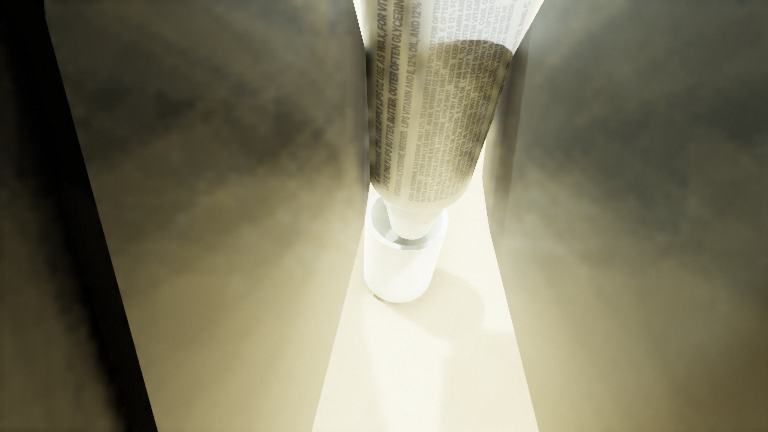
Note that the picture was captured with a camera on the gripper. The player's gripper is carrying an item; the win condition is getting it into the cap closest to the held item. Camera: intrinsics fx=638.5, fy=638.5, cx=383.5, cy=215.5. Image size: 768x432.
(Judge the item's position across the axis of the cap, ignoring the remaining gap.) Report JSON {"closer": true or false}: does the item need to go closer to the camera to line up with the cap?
{"closer": false}

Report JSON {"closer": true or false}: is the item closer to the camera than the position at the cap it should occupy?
{"closer": true}

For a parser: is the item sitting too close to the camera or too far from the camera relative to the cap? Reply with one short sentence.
It is too close to the camera.

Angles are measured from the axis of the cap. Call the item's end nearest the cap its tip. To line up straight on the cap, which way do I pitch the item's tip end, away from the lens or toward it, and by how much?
Toward the lens, 6.6°

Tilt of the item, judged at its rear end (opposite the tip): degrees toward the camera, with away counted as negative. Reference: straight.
6.6°

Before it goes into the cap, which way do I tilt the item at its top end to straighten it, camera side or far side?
Far side

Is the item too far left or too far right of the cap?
right

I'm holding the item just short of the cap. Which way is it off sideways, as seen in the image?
Right.

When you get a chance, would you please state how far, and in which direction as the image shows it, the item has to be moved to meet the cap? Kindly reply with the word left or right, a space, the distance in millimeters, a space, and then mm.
left 1 mm
